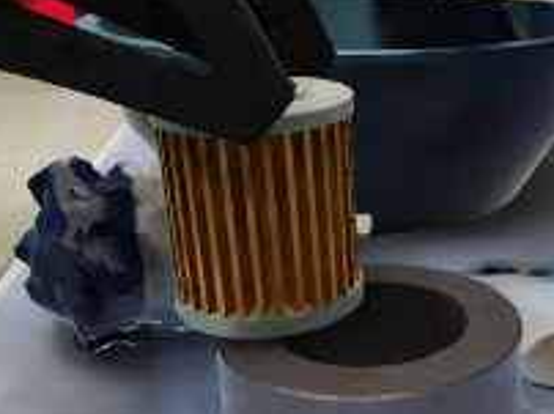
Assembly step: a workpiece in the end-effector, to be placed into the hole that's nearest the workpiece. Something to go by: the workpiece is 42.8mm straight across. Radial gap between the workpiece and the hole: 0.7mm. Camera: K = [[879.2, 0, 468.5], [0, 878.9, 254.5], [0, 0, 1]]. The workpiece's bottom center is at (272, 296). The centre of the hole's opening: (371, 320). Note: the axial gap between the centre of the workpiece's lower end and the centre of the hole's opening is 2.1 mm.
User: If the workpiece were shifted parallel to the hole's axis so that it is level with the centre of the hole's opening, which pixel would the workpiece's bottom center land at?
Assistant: (272, 304)
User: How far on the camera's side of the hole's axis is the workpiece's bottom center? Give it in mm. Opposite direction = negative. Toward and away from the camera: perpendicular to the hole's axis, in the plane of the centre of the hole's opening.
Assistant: -12
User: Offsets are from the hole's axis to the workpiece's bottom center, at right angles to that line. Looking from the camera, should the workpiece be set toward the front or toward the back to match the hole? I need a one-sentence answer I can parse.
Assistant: It should be set toward the front.
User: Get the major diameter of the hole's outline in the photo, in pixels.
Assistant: 195 px
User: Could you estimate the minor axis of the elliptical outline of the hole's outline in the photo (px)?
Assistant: 85 px
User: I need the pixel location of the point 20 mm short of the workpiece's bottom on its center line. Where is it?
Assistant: (264, 216)
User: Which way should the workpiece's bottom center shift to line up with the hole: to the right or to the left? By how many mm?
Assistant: right, 22 mm
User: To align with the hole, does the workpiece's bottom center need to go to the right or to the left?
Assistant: right
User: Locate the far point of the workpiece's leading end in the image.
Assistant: (274, 262)
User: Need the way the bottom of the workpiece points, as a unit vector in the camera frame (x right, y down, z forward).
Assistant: [0.00, 0.93, 0.38]
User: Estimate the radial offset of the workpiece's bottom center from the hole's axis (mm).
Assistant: 26 mm
